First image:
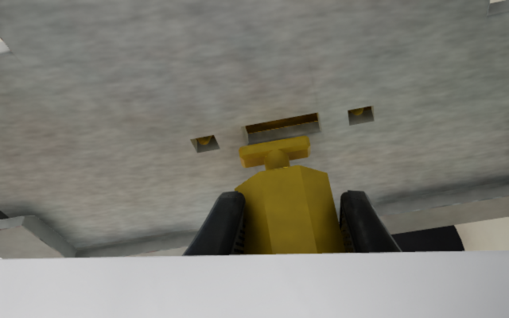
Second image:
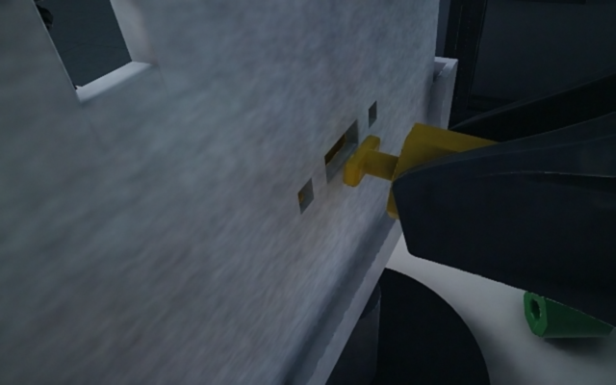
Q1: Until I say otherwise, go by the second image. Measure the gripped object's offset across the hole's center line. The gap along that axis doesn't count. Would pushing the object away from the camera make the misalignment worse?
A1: No

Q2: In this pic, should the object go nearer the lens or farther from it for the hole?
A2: Farther

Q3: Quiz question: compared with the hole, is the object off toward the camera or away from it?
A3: Toward it

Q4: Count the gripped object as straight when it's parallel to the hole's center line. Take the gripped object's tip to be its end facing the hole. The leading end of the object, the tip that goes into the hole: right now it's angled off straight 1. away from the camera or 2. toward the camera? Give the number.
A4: 2

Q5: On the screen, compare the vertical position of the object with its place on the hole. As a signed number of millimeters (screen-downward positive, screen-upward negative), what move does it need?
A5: -1.5 mm

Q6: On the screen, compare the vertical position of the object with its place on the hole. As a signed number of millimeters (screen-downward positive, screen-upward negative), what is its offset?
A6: +1.5 mm

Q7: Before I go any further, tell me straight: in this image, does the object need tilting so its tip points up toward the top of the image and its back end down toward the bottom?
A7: No

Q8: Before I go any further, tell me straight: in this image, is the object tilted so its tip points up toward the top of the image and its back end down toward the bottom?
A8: Yes

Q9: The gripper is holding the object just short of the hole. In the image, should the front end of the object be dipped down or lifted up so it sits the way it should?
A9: down
